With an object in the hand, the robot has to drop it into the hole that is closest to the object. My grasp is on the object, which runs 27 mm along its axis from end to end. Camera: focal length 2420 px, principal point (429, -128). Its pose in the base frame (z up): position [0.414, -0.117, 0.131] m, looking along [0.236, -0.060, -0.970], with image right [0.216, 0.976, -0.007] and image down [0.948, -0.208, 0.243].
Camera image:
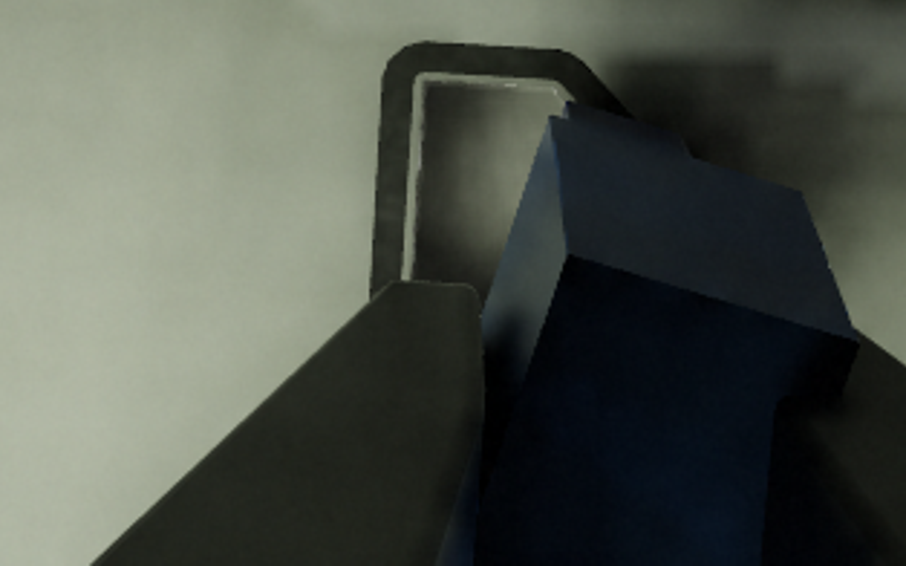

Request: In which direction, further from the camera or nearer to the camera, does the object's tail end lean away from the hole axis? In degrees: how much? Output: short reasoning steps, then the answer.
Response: If it were straight, the object would be seen about 24° from end-on
It's seen about 23° from end-on
Its tail end leans 24 - 23 = 1° nearer to the camera, so its leading end points further from the camera
Final answer: Nearer, 1°
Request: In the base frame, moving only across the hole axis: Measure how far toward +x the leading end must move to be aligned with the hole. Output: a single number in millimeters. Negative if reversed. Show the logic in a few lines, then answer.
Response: Move to the right ≈ -4.1 mm, along [0.11, 0.99, 0.00]
Move further from the camera ≈ -0.1 mm, along [0.99, -0.11, 0.00]
x: -4.1 × 0.11 + -0.1 × 0.99 = -0.5 mm
Final answer: -0.5
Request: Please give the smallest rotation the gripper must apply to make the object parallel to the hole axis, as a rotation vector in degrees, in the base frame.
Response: [0, 1, 0]
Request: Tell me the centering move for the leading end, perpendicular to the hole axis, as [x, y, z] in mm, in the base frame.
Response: [-0.6, -4.0, 0.0]
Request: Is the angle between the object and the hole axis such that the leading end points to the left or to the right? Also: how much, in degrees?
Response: 0°
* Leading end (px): (590, 272)
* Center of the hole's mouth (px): (508, 259)
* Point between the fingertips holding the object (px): (571, 403)
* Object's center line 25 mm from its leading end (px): (627, 512)
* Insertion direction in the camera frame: [0.01, -0.24, 0.97]
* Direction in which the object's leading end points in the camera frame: [0.00, -0.23, 0.97]
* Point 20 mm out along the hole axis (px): (520, 442)
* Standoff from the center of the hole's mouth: 2.4 mm
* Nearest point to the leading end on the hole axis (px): (510, 278)
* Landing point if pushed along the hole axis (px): (587, 253)
